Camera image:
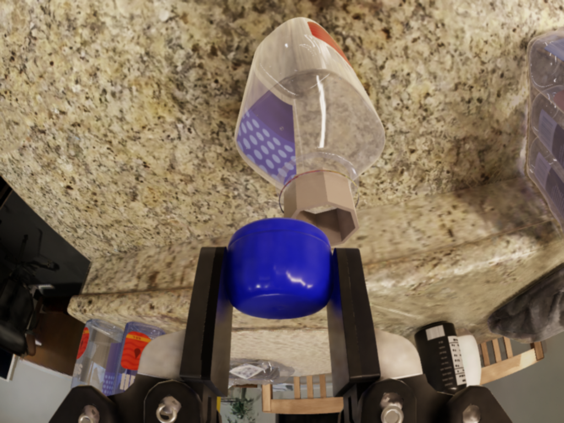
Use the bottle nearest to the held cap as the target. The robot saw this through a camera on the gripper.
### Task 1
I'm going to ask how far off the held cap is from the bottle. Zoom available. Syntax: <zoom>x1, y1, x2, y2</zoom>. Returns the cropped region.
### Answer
<zoom>120, 140, 400, 420</zoom>
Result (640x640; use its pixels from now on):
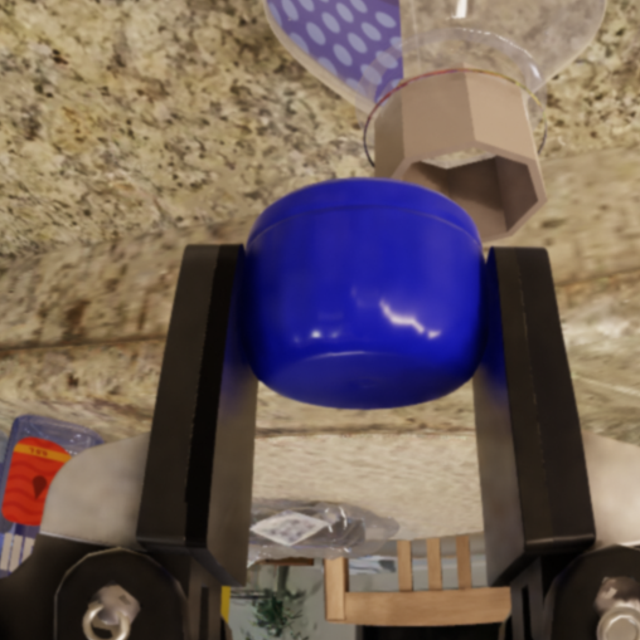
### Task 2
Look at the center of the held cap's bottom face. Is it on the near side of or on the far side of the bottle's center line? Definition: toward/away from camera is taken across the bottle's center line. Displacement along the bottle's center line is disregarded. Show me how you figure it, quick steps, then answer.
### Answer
Leading end at (363, 239), bottle at (463, 200)
Gap along the axis ≈ 10.4 mm
Pushed straight on, it lands at (364, 180)
Its miss has a component of 25.0 px to the near side
Scale that way ≈ 4.23 px/mm
Offset = 25.0 / 4.23 = 5.9 mm
Answer: Near side
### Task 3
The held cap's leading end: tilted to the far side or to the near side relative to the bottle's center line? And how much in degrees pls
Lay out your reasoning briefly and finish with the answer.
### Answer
Leading end at (363, 239)
20 mm back along its center line: (364, 380)
If it were straight, that would be at (362, 375)
The difference has a component of 4.9 px to the far side
At about 3.26 px/mm, that's 4.9 / 3.26 = 1.5 mm
Its back end leans asin(1.5 / 20) = 4° that way, so its leading end points to the near side
Answer: 4 degrees to the near side
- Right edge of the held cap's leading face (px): (478, 233)
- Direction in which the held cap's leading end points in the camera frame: [-0.01, -0.80, 0.60]
